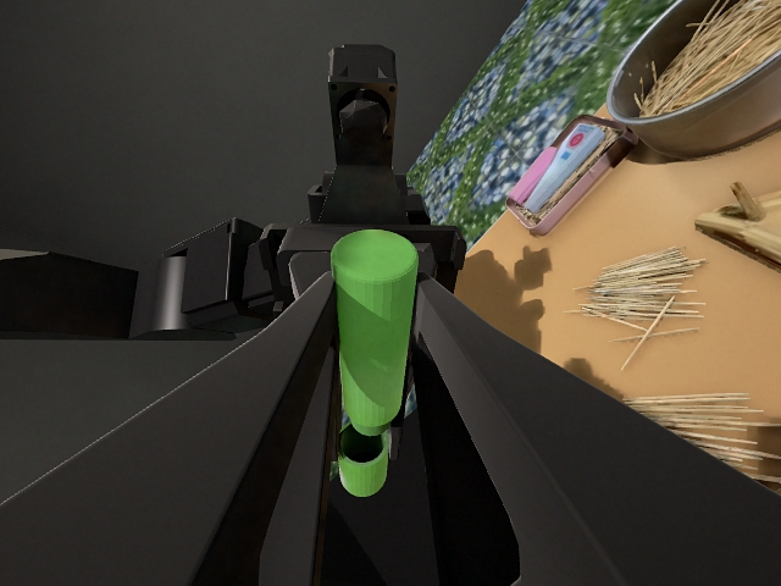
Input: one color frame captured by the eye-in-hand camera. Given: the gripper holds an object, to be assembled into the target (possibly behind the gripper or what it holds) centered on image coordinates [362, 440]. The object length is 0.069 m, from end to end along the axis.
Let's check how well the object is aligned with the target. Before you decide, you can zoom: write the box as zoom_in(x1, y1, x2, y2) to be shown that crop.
zoom_in(240, 290, 500, 550)
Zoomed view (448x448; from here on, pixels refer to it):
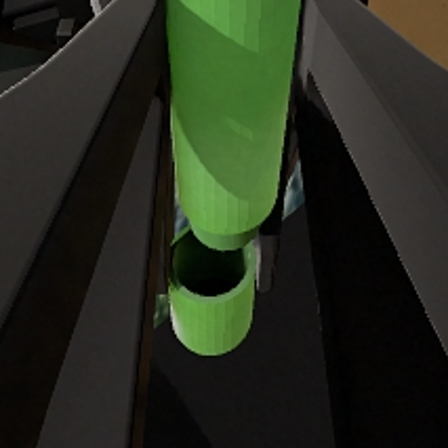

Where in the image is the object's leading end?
(226, 215)

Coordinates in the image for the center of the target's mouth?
(211, 258)

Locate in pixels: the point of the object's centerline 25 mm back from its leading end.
(228, 140)

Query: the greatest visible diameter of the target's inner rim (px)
77 px

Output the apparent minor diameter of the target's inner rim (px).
71 px

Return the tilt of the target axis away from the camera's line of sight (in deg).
29.4 degrees

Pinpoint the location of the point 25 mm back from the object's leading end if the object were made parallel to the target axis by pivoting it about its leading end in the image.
(227, 132)

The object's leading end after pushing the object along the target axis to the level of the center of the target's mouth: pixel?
(226, 251)

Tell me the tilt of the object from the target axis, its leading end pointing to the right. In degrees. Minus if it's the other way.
0.0

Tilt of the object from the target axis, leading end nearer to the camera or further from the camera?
further

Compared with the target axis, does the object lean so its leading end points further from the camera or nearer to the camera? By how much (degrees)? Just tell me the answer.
further, 3.8 degrees

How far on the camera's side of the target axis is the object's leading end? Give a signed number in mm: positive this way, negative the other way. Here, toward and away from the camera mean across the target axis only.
-1.5

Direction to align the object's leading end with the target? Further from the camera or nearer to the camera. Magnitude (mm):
nearer, 1.5 mm

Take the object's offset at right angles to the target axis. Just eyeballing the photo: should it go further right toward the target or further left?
It should go further left.

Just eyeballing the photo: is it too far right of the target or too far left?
It's too far right.
